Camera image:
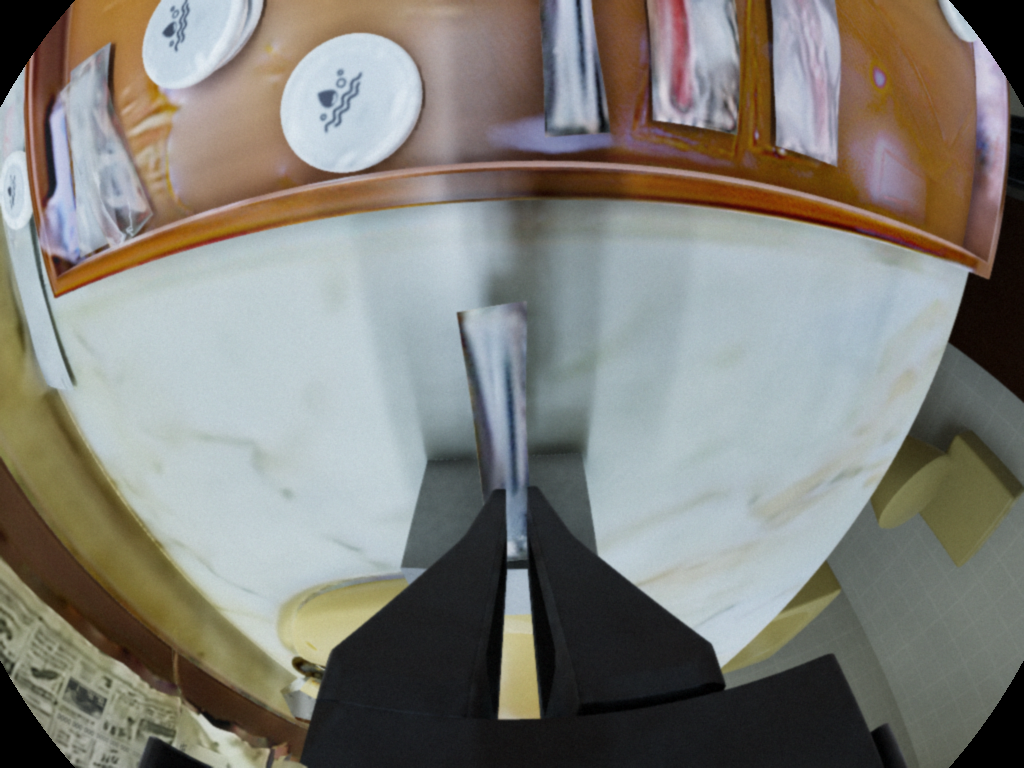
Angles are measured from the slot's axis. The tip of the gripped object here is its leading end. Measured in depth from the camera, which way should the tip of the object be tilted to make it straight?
Away from the camera
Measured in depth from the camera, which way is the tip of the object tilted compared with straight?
Toward the camera
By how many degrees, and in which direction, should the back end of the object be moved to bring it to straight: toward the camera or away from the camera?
12°, toward the camera
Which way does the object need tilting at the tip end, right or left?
Right
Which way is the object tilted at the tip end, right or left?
Left
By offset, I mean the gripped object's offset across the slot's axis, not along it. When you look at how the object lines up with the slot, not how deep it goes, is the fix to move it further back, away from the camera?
Yes
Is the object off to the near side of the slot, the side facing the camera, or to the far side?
near
